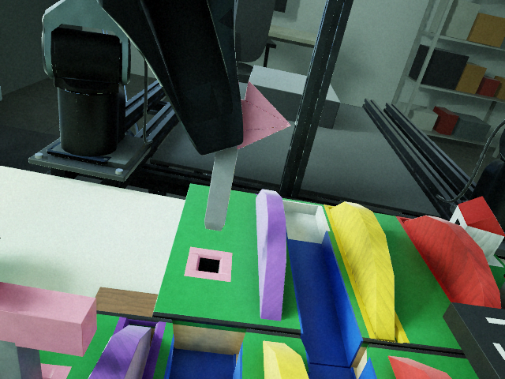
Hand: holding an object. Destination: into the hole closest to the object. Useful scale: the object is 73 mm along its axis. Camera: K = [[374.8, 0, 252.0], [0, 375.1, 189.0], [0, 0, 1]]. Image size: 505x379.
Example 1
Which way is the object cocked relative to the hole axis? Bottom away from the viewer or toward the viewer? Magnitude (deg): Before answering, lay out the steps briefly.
If it were straight, the object would be seen about 55° from end-on
It's seen about 69° from end-on
Its top leans 69 - 55 = 14° away from the viewer, so its bottom points toward the viewer
=> 14° toward
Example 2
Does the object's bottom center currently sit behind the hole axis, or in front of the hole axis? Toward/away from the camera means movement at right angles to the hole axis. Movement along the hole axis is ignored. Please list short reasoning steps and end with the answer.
Bottom at (213, 227), hole at (209, 263)
Gap along the axis ≈ 25.7 mm
Pushed straight in, it lands at (207, 266)
Its miss has a component of 3.5 px toward the viewer
Scale that way ≈ 1.23 px/mm
Offset = 3.5 / 1.23 = 2.8 mm
=> in front
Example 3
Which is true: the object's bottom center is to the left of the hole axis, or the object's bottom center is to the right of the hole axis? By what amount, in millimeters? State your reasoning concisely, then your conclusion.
Bottom at (213, 227), hole at (209, 263)
Gap along the axis ≈ 25.7 mm
Pushed straight in, it lands at (207, 266)
Its miss has a component of 1.9 px to the left
Scale that way ≈ 1.87 px/mm
Offset = 1.9 / 1.87 = 1.0 mm
=> 1.0 mm left
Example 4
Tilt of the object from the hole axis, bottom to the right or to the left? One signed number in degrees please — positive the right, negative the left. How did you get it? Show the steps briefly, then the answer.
Bottom at (213, 227)
50 mm back along its center line: (230, 128)
If it were straight, that would be at (229, 134)
The difference has a component of 0.6 px to the right
At about 2.21 px/mm, that's 0.6 / 2.21 = 0.3 mm
Its top leans asin(0.3 / 50) = 0° that way
=> 0
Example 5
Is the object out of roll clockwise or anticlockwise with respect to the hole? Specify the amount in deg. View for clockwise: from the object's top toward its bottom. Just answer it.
1° clockwise
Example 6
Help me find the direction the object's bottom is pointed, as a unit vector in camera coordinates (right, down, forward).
[-0.19, 0.95, 0.24]
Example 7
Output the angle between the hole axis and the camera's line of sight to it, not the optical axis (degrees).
50
